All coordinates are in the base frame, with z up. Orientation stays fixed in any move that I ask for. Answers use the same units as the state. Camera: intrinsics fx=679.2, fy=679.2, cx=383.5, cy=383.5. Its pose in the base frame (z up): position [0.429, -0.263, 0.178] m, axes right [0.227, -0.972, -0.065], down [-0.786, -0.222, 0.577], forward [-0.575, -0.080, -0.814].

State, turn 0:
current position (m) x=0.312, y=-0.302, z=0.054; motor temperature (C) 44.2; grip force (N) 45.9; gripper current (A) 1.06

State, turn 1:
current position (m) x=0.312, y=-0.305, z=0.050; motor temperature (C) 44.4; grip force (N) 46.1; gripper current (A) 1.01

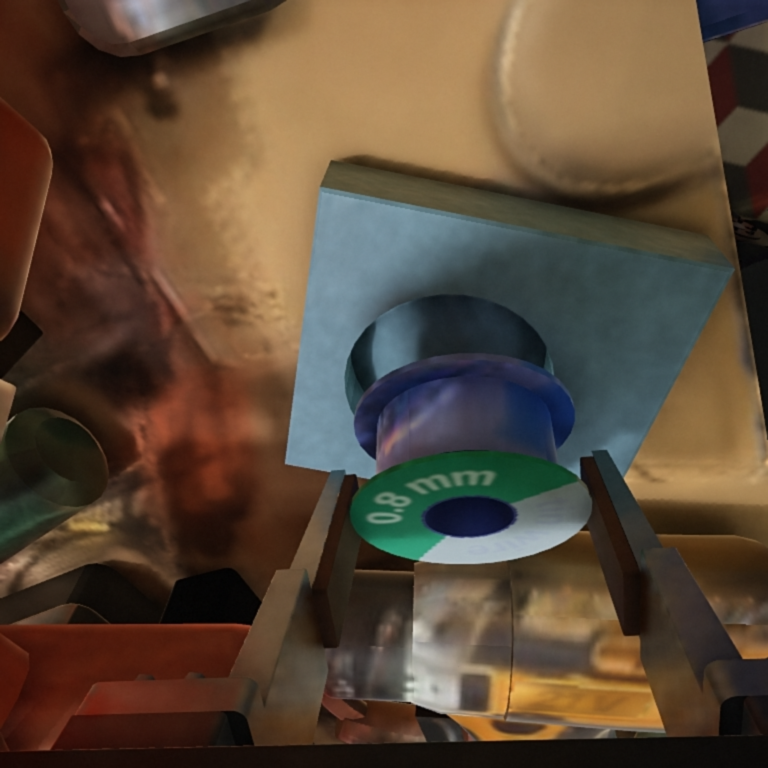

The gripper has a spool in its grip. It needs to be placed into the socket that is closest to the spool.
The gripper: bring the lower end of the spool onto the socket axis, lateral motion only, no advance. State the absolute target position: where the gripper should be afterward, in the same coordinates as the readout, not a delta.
x=0.310, y=-0.302, z=0.050

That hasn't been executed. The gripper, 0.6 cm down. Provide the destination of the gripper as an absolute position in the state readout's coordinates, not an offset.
x=0.312, y=-0.305, z=0.044
